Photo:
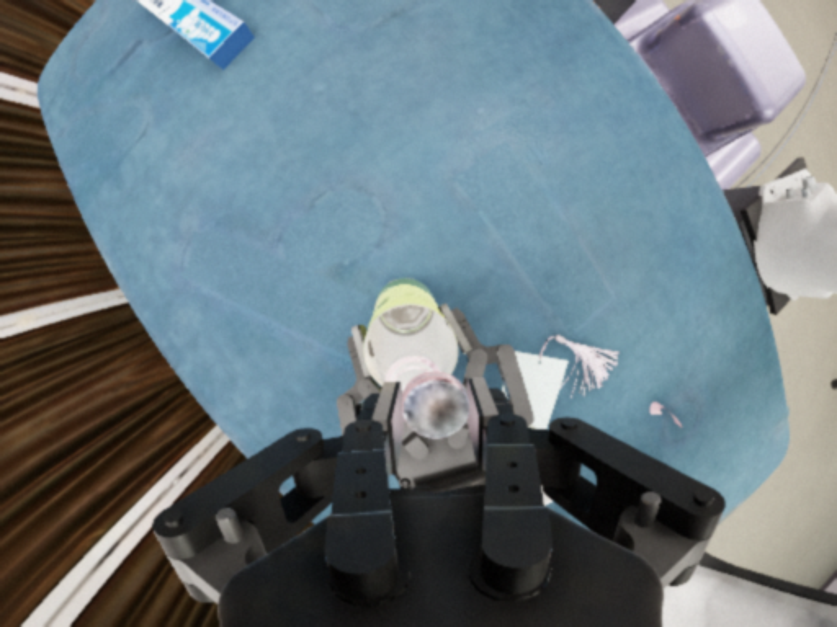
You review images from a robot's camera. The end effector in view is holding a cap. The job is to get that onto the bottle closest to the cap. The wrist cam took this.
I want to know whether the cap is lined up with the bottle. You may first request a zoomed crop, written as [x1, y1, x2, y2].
[340, 290, 510, 460]
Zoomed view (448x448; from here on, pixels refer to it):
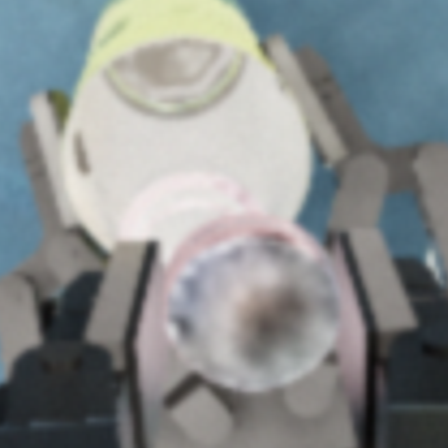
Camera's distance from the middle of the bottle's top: 19.3 cm
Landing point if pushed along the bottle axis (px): (244, 229)
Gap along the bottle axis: 0.0301 m

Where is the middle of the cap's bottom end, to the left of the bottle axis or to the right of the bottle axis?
Right

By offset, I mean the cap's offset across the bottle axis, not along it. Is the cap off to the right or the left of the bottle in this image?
The right
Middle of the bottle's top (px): (197, 260)
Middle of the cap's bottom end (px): (249, 293)

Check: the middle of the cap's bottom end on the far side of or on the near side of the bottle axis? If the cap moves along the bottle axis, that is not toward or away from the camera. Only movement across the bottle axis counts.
Near side

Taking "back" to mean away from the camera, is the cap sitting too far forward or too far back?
too far forward
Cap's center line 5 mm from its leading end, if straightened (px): (250, 306)
